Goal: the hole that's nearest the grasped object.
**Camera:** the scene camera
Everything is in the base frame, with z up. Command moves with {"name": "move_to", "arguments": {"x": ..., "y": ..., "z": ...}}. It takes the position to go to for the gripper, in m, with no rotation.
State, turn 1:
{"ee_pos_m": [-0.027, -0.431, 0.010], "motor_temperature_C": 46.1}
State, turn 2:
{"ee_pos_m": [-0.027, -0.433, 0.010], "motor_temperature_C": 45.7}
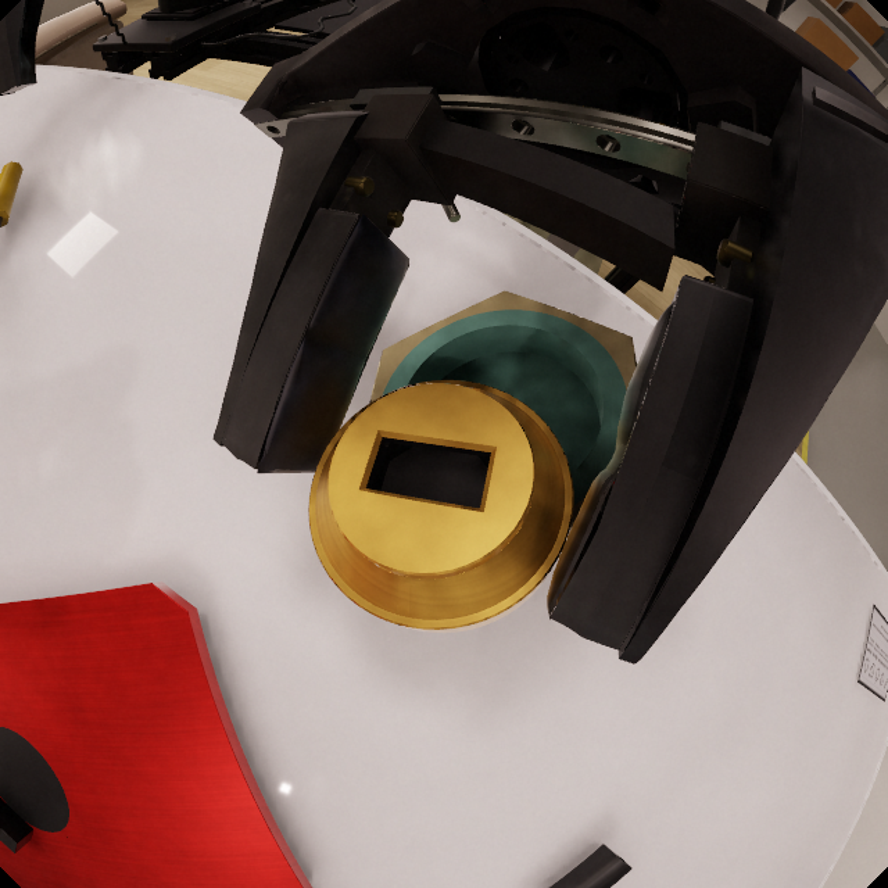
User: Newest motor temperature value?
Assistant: 45.7 C
